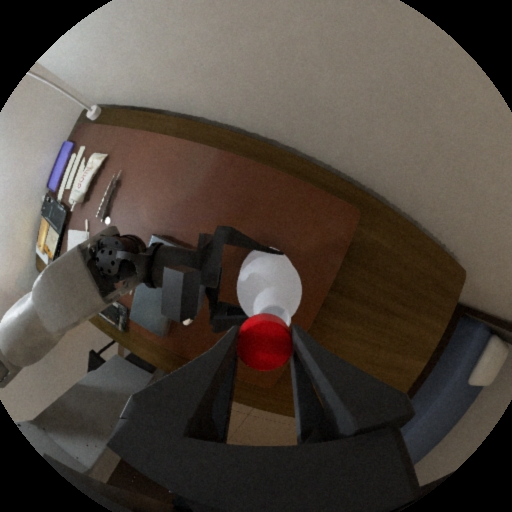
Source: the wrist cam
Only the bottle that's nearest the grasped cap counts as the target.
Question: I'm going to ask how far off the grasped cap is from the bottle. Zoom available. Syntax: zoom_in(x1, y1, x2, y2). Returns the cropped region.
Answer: zoom_in(210, 280, 320, 390)
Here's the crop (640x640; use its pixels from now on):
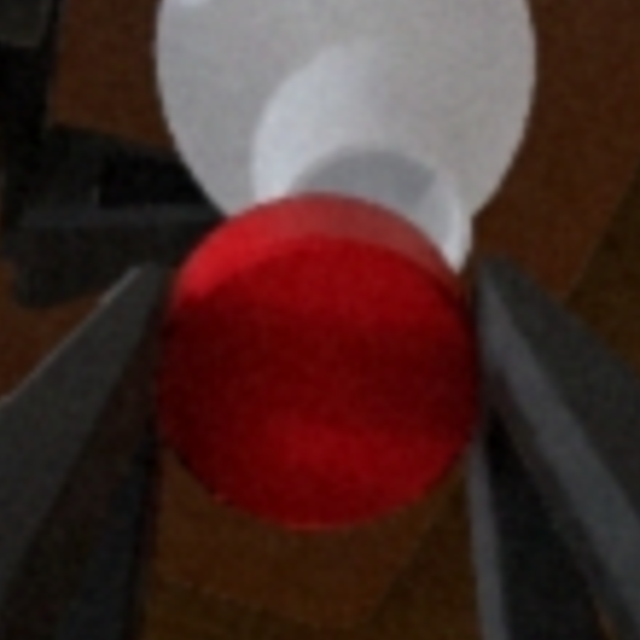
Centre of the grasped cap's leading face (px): (317, 334)
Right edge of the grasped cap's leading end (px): (466, 317)
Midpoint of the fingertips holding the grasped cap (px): (320, 314)
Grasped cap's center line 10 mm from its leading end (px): (319, 371)
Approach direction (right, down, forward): [0.02, -0.08, 1.00]
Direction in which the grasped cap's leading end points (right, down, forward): [0.02, 0.03, 1.00]
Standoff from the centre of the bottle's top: 26 mm
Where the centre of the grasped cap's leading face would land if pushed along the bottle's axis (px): (314, 236)
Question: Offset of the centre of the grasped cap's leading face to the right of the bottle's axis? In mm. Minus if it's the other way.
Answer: -7
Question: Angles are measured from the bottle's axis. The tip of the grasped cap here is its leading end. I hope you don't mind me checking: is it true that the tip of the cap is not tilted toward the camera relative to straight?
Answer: Yes
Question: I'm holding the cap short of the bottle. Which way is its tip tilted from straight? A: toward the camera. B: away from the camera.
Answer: B
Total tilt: 6 degrees
